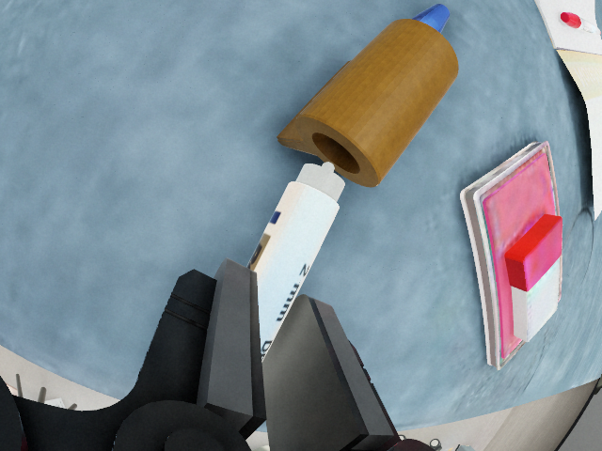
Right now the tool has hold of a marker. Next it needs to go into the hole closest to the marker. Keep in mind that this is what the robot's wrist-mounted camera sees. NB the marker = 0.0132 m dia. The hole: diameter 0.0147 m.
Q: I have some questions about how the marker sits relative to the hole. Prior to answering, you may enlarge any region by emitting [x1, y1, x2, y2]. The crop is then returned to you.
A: [160, 80, 410, 330]
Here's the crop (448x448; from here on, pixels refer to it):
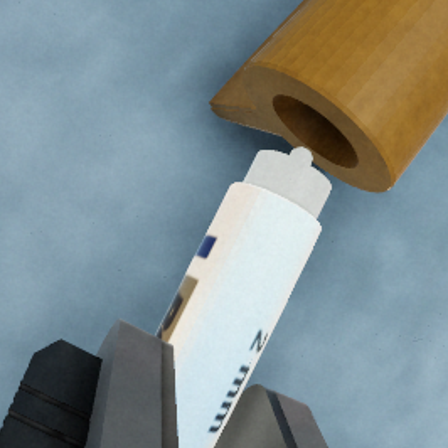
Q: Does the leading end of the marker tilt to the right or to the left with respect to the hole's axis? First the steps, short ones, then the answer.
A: Leading end at (305, 148)
30 mm back along its center line: (204, 351)
If it were straight, that would be at (163, 323)
The difference has a component of 49.0 px to the right
At about 7.72 px/mm, that's 49.0 / 7.72 = 6.3 mm
Its rear end leans asin(6.3 / 30) = 12° that way, so its leading end points to the left
So: Left
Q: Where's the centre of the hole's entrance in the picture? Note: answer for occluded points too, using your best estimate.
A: (314, 132)
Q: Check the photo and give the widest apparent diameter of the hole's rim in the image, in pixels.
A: 108 px
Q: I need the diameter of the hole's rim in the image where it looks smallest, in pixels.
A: 34 px
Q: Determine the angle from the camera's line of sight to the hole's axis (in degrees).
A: 72°
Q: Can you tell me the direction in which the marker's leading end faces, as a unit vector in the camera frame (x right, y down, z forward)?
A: [0.44, -0.89, 0.10]
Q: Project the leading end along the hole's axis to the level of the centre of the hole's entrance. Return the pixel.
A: (317, 134)
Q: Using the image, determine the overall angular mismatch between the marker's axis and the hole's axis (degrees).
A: 13°
